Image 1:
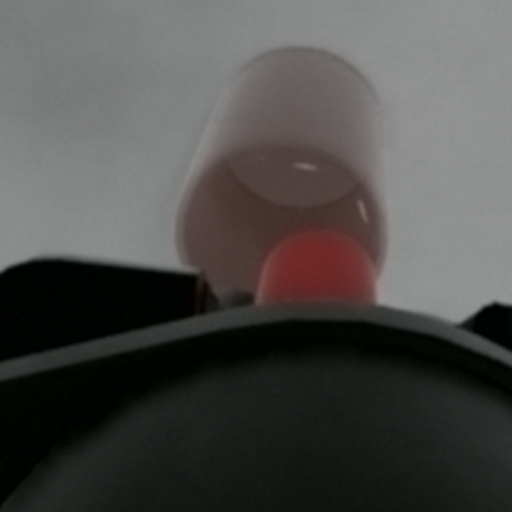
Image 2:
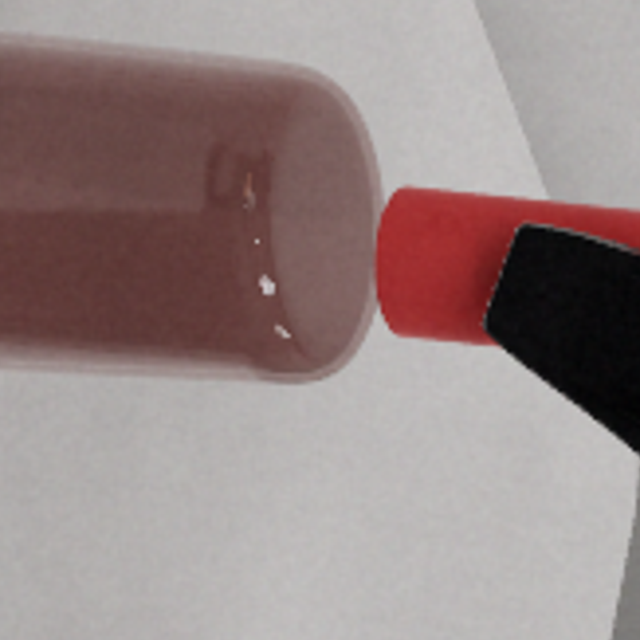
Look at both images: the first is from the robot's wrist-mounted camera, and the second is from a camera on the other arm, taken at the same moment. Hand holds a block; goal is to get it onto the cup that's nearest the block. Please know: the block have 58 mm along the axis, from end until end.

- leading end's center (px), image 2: x=402, y=262
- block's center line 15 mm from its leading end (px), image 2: x=480, y=270
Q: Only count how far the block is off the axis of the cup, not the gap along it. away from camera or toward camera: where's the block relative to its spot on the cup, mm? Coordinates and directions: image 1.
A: toward camera, 3.7 mm
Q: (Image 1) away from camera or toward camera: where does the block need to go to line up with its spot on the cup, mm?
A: away from camera, 3.7 mm
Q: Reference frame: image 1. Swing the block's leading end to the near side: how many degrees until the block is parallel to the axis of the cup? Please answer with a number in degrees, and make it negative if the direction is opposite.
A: 1
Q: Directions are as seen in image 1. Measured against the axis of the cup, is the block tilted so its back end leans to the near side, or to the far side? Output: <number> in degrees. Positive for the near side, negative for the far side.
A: 1
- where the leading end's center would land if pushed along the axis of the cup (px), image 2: x=310, y=254
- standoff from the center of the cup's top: 17.6 mm
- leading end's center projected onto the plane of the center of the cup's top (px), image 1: x=321, y=245
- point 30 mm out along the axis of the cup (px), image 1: x=268, y=316
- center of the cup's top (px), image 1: x=279, y=252
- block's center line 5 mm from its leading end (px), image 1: x=318, y=290
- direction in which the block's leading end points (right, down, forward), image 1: [0.03, -0.50, 0.87]
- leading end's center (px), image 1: x=318, y=280
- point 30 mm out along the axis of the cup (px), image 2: x=485, y=242
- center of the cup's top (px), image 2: x=334, y=230
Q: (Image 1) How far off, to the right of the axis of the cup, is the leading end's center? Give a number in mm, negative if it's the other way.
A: 10.9
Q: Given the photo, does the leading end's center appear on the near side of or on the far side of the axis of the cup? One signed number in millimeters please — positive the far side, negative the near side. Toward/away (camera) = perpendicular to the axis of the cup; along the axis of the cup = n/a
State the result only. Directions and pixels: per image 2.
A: -10.4
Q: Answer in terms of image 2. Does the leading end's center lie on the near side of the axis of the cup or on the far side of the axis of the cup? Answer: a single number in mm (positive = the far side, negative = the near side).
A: -10.4
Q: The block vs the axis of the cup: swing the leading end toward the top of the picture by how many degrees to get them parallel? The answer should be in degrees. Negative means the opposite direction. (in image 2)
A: -1
